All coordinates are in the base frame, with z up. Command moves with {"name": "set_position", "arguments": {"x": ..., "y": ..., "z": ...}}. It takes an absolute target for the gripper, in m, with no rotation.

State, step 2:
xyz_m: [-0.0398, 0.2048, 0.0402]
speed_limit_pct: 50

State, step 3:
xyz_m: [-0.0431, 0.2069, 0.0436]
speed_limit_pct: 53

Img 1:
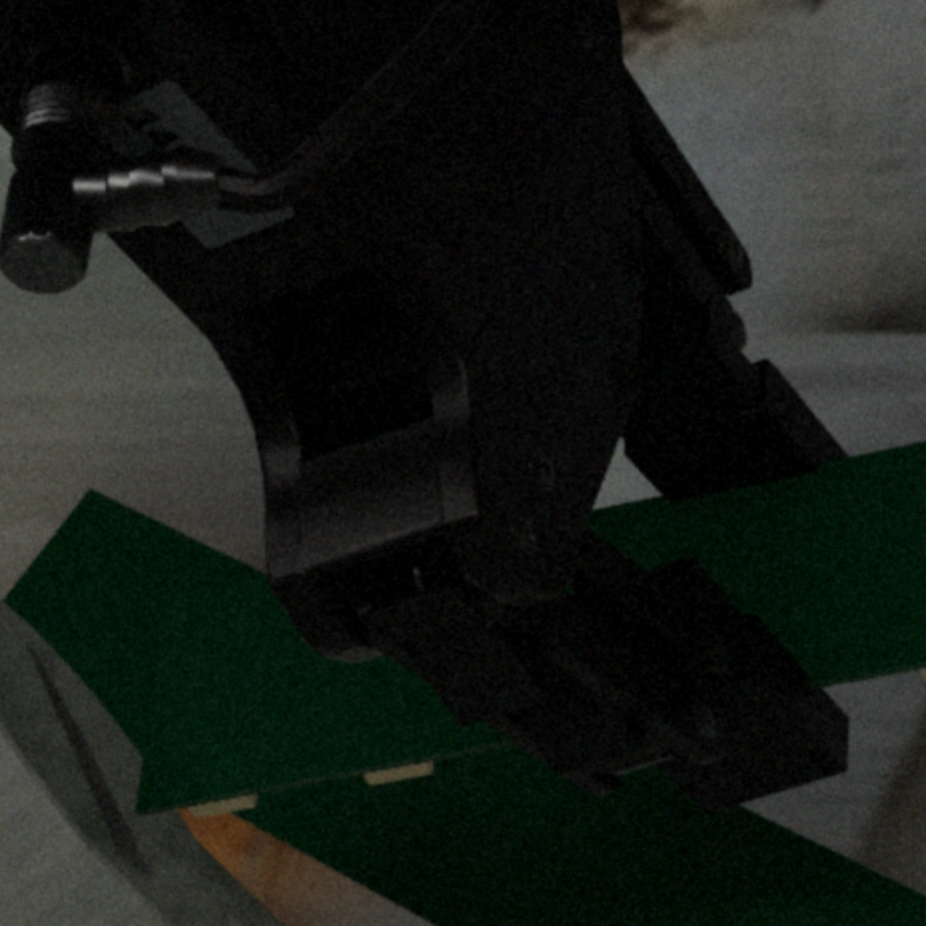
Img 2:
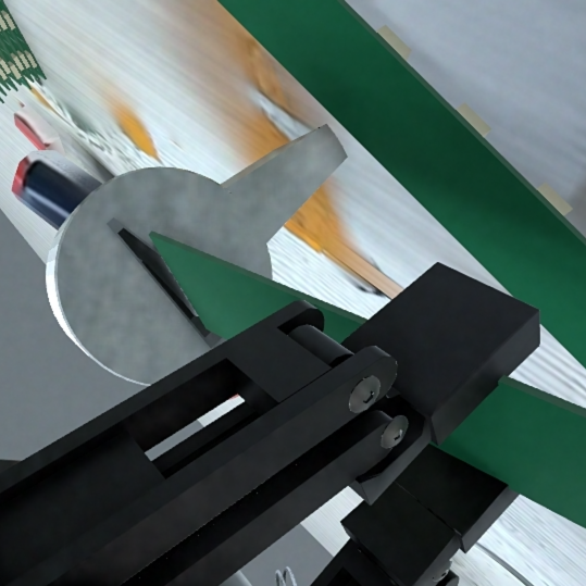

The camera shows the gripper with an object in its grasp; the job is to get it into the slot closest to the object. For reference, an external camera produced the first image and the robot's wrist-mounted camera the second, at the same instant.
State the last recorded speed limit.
53%
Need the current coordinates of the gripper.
[-0.0431, 0.2069, 0.0436]
